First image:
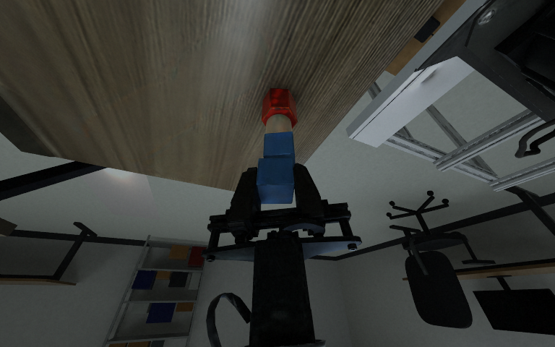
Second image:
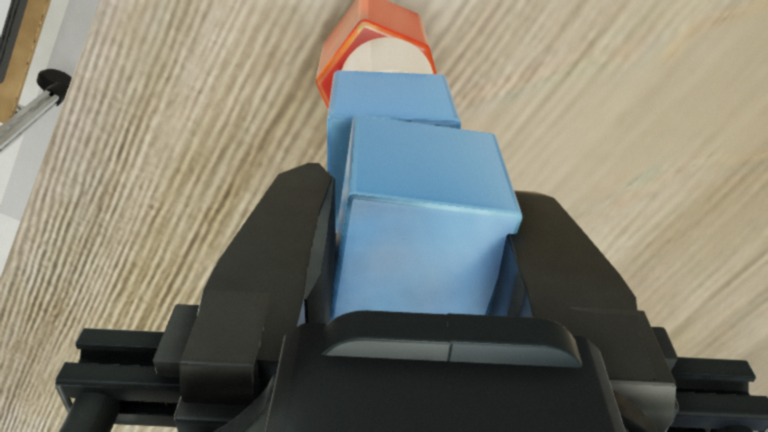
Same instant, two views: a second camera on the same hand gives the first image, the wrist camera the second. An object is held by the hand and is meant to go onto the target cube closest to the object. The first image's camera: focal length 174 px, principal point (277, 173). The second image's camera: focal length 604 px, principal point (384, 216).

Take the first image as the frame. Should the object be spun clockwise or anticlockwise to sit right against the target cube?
anticlockwise

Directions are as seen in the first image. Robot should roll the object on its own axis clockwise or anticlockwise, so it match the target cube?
anticlockwise

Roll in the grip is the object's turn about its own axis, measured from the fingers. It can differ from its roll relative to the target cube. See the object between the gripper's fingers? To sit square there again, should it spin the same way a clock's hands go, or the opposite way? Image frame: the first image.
It should spin the opposite way to a clock's hands, by 6.8°.

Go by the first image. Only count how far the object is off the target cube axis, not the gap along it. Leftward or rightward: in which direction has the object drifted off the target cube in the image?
Leftward

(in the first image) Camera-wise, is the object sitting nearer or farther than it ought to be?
farther

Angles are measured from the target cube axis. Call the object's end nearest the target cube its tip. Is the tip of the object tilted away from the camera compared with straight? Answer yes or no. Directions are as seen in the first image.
yes

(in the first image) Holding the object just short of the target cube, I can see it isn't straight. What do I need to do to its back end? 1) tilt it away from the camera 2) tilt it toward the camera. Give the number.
1

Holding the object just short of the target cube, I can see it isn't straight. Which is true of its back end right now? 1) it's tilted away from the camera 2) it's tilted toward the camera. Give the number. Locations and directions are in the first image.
2
